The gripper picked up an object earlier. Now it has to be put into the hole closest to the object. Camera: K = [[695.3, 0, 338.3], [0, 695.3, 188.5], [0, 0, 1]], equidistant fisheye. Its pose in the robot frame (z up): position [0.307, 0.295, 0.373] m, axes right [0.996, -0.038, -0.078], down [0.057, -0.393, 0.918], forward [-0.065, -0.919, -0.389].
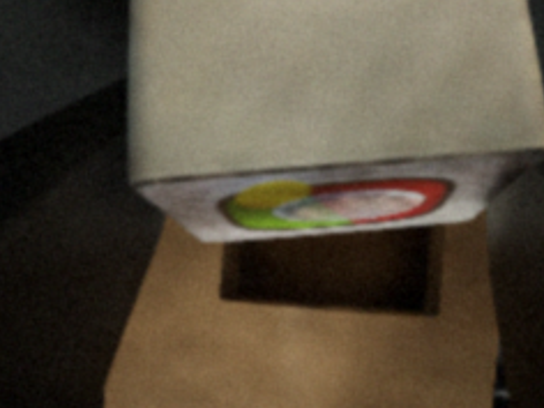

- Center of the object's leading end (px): (330, 155)
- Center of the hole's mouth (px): (333, 243)
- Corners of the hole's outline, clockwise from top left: (230, 169), (448, 186), (439, 318), (218, 300)
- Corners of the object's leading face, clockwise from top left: (197, 93), (450, 73), (470, 222), (202, 244)
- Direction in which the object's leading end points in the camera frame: [-0.01, 0.21, 0.98]
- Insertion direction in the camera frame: [0.00, 0.13, 0.99]
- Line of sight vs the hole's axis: 3°
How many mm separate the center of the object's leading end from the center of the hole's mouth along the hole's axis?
Hard to tell from nearly end-on: probably 19 to 32 mm. A side view would settle it.
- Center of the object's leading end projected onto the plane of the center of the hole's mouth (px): (332, 183)
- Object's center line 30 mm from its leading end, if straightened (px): (325, 100)
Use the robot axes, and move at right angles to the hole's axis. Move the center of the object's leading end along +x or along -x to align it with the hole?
+x
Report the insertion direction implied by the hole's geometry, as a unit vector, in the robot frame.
[-0.05, -0.96, -0.27]
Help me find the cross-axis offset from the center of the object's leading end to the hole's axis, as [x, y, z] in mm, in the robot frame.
[0.9, -2.9, 10.3]
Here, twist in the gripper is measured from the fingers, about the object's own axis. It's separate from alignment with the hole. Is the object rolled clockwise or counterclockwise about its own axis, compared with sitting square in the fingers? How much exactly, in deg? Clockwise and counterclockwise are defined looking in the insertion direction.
Counterclockwise, 10°
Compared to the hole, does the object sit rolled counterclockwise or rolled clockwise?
Counterclockwise
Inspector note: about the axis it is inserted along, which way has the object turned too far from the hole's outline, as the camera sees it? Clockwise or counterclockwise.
counterclockwise
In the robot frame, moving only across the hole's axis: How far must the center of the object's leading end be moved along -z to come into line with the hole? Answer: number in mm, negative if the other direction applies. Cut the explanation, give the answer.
-10.3
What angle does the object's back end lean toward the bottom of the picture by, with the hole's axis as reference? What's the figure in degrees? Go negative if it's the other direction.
-5
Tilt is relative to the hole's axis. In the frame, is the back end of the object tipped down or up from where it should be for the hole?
up
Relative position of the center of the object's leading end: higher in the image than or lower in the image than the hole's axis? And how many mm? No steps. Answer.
Higher, 10.7 mm
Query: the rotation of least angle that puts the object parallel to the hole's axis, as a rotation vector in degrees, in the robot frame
[5, 0, 0]
